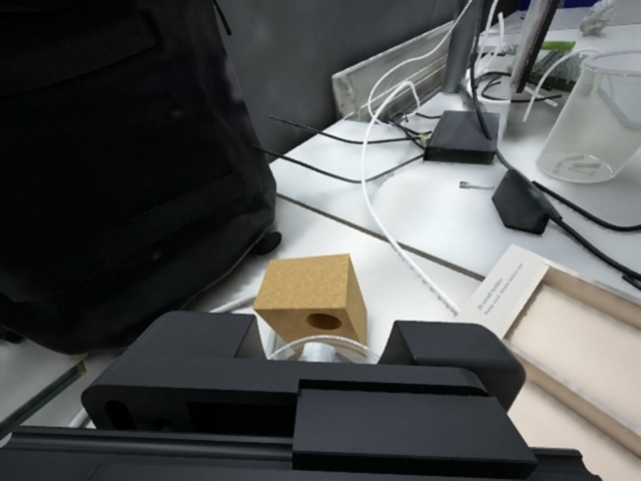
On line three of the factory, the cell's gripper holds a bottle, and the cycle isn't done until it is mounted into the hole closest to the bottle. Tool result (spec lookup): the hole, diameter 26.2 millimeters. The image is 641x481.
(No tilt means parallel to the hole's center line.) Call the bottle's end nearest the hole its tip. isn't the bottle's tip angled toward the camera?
yes
